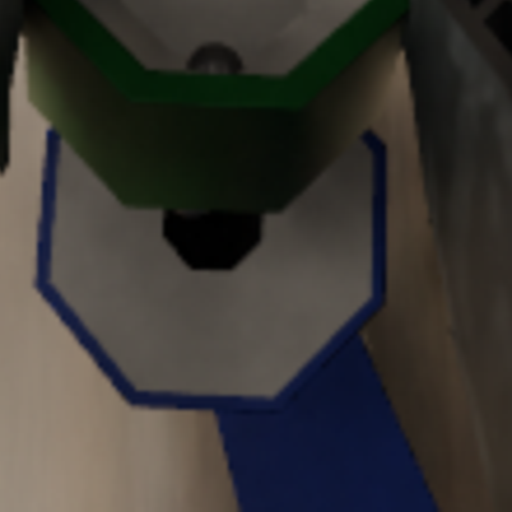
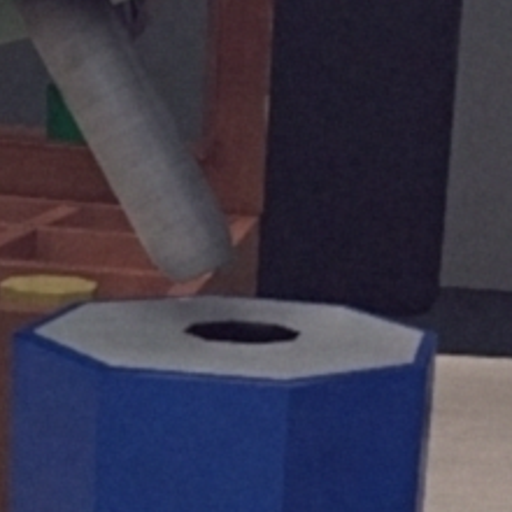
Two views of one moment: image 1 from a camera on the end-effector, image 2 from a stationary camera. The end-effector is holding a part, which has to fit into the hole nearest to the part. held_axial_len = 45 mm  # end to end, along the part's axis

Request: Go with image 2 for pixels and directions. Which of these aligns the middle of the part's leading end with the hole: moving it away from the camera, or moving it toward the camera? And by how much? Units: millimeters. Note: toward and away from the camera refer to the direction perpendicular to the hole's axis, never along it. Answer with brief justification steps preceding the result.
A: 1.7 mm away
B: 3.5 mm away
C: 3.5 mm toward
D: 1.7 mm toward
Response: Leading end at (207, 273), hole at (243, 331)
Gap along the axis ≈ 5.8 mm
Pushed straight in, it lands at (204, 334)
Its miss has a component of 4.0 px toward the camera
Scale that way ≈ 2.29 px/mm
Offset = 4.0 / 2.29 = 1.7 mm
Answer: A
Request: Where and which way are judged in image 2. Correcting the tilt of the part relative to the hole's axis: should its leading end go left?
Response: Yes
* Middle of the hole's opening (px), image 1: (214, 216)
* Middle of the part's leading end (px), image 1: (191, 189)
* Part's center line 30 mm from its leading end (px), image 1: (208, 30)
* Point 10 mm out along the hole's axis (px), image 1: (213, 228)
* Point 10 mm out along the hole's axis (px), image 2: (248, 228)
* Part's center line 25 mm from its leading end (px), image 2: (72, 20)
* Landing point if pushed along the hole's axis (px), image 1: (192, 184)
